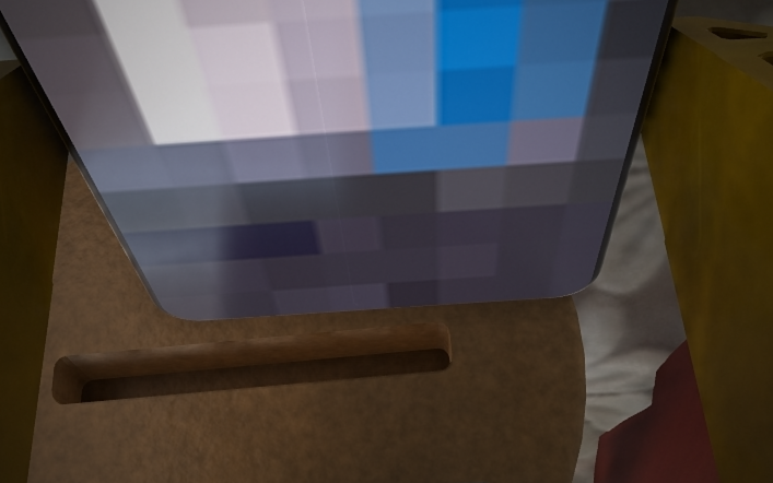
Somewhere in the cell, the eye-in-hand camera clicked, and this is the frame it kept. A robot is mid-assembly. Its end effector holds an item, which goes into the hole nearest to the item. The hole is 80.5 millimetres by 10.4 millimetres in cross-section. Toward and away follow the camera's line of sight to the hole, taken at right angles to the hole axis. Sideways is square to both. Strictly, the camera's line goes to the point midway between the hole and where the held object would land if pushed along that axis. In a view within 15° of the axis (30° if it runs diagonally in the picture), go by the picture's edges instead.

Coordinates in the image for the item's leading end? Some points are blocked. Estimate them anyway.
(377, 296)
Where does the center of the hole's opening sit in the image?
(251, 363)
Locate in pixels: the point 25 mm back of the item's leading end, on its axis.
(368, 219)
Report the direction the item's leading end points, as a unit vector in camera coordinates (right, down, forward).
[0.03, 0.54, 0.84]
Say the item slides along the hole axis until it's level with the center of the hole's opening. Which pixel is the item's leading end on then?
(385, 342)
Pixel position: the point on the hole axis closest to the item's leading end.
(226, 320)
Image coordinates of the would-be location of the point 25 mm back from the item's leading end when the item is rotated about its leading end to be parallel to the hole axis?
(366, 233)
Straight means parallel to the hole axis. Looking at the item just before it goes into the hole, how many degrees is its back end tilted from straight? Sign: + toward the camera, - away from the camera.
-5°
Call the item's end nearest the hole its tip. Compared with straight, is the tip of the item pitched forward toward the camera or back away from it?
The tip is pitched forward toward the camera.
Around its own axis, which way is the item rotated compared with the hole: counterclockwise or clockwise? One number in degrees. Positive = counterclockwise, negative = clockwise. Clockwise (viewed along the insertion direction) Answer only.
-1
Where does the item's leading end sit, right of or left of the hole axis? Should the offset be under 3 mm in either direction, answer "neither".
Right
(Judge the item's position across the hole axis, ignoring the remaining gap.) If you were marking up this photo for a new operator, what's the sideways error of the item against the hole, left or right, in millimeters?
Right, 26.5 mm
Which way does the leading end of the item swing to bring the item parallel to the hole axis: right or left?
Right
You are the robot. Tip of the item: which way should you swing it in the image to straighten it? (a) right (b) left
a
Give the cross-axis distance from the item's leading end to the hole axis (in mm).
27.2
